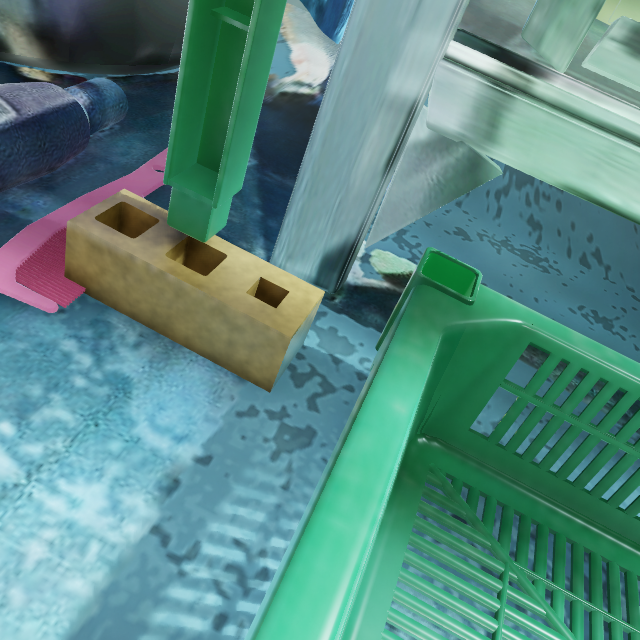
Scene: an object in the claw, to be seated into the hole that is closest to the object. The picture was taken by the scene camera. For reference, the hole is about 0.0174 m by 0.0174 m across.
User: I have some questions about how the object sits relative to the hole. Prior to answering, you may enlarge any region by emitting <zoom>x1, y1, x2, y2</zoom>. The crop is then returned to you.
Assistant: <zoom>80, 30, 350, 300</zoom>
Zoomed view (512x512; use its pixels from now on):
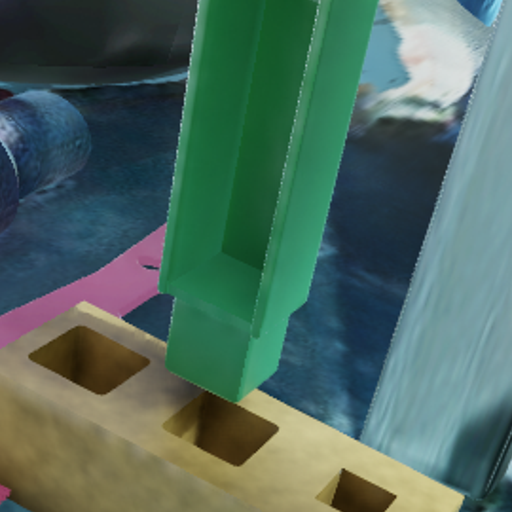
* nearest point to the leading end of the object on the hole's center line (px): (227, 403)

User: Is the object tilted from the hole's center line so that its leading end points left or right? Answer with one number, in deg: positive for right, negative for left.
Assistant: 1

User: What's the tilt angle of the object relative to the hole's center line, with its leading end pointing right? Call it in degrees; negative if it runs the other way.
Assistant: 1

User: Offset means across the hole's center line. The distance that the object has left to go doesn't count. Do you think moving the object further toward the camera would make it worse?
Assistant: No

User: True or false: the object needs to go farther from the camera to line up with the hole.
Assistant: False
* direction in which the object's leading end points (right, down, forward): [-0.29, 0.72, 0.63]
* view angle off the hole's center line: 54°

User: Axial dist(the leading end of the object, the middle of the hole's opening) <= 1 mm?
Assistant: no
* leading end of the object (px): (220, 371)
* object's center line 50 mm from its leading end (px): (268, 127)
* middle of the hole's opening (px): (222, 427)
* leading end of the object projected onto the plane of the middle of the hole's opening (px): (215, 395)
